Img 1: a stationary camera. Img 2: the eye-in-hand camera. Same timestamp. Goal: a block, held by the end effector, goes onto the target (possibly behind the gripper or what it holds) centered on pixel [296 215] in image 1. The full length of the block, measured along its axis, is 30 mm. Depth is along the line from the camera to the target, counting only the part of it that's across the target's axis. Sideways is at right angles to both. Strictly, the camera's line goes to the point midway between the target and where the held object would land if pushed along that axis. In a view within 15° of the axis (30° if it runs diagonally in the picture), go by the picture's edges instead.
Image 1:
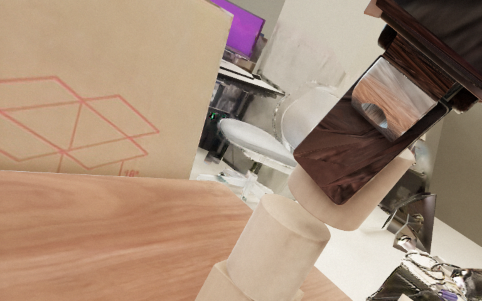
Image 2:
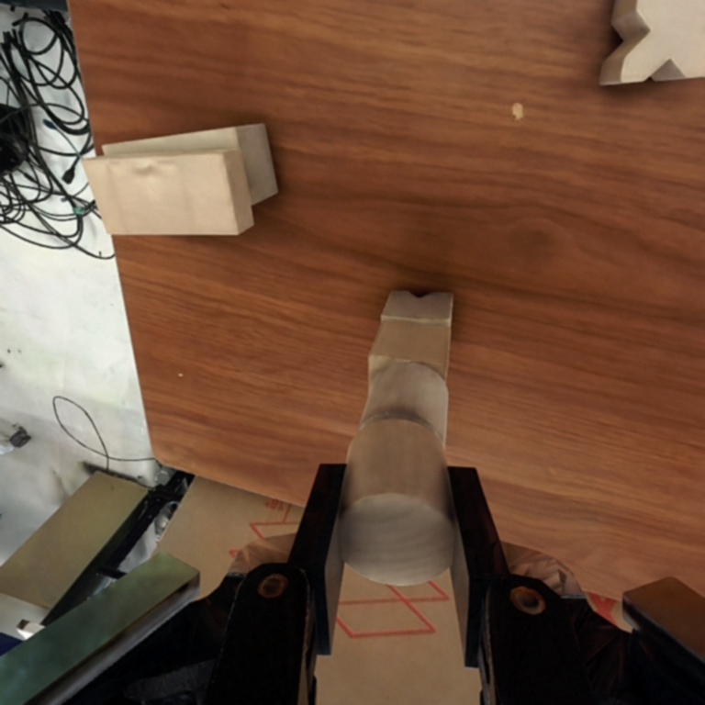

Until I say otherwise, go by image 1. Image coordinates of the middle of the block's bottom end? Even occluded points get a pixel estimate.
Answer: (323, 201)
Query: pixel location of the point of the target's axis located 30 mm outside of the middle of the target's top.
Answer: (339, 143)
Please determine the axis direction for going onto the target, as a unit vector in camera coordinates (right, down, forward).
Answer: [-0.45, 0.86, 0.25]
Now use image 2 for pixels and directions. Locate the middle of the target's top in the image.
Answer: (398, 449)
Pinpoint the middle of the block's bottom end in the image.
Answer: (396, 459)
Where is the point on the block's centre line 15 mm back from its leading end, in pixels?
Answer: (396, 496)
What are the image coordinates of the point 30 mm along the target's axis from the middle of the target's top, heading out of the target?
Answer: (382, 530)
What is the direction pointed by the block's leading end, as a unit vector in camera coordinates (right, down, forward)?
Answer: [0.10, -0.41, 0.91]
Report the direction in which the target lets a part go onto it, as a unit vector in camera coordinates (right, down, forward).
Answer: [0.23, -0.51, 0.83]
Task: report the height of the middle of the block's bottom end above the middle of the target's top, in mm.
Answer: 10.1
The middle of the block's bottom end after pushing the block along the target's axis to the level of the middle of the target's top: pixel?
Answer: (401, 436)
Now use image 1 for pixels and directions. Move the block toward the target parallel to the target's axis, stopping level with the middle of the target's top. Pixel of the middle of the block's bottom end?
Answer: (308, 224)
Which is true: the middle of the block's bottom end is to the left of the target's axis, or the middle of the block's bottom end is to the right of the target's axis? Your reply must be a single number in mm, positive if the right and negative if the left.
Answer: +5.4
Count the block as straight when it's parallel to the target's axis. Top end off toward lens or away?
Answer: toward
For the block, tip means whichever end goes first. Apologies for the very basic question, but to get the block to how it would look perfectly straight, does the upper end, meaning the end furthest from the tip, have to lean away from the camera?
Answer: Yes
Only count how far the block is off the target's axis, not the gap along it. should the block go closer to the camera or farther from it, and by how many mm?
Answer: farther from the camera, 1.9 mm
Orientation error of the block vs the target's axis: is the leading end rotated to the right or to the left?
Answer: left
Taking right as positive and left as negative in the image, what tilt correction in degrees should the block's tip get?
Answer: 5°
